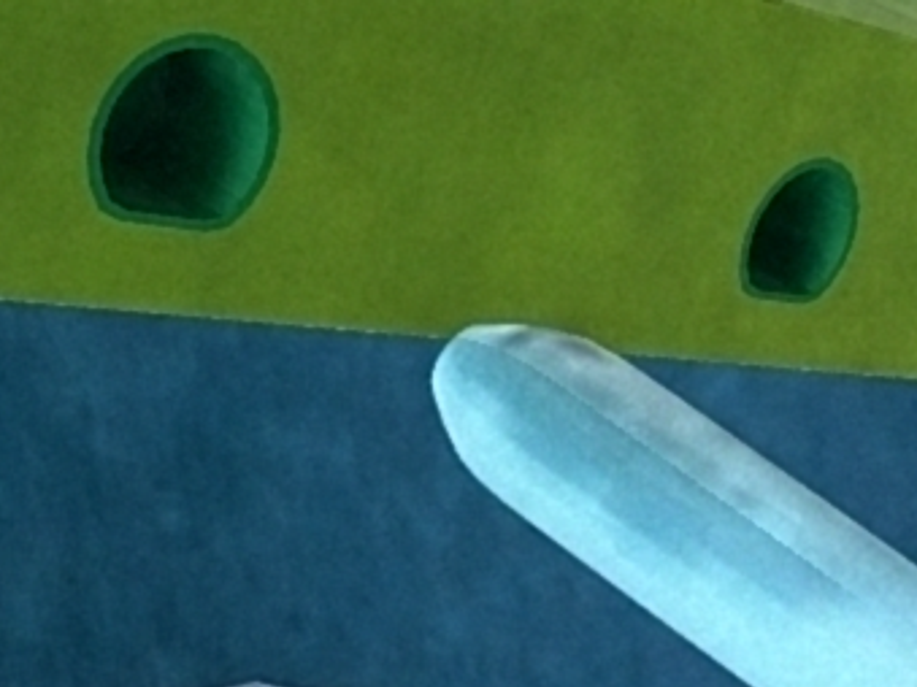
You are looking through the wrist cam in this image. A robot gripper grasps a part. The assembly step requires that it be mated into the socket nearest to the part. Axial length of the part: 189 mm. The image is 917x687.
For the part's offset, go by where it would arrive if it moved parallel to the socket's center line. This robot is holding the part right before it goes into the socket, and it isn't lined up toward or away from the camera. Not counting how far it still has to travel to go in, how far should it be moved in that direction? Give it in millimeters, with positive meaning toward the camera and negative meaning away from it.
+3.9 mm
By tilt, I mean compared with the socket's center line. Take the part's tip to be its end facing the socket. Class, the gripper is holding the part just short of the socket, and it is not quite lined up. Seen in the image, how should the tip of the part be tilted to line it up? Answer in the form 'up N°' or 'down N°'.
down 3°
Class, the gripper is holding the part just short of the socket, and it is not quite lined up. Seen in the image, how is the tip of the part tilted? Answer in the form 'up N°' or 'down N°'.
up 3°
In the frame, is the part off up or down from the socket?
down
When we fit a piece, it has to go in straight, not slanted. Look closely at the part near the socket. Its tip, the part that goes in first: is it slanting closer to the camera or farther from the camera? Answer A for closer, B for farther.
A
